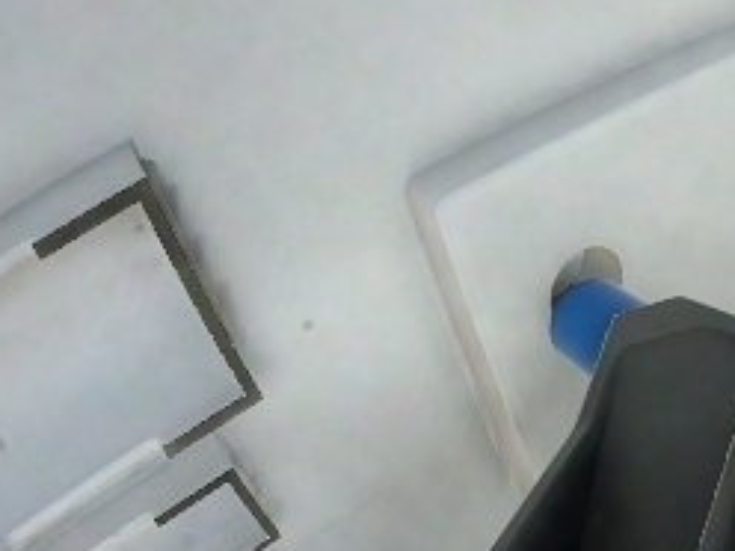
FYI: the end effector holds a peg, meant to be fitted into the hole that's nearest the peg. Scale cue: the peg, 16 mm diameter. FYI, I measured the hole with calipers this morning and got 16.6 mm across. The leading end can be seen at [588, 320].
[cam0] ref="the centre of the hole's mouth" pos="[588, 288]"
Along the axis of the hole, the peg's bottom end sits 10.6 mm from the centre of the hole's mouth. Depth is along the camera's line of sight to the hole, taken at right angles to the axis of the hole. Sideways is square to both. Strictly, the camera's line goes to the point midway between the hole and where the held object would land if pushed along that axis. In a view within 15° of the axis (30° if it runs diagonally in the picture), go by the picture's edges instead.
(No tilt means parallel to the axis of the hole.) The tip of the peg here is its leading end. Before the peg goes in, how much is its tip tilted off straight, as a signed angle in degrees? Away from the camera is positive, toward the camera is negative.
+11°

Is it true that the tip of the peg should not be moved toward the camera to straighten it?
No

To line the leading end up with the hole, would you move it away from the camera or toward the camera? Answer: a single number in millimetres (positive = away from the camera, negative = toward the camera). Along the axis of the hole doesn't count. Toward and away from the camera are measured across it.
+6

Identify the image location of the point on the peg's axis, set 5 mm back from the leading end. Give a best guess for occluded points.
[602, 330]

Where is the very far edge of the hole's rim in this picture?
[612, 306]

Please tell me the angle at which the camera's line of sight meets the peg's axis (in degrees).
35 deg

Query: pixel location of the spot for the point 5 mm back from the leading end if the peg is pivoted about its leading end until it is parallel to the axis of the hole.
[605, 332]

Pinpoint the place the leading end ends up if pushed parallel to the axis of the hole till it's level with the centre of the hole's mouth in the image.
[555, 296]

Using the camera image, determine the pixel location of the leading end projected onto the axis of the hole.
[622, 311]

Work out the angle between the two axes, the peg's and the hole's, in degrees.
11 deg
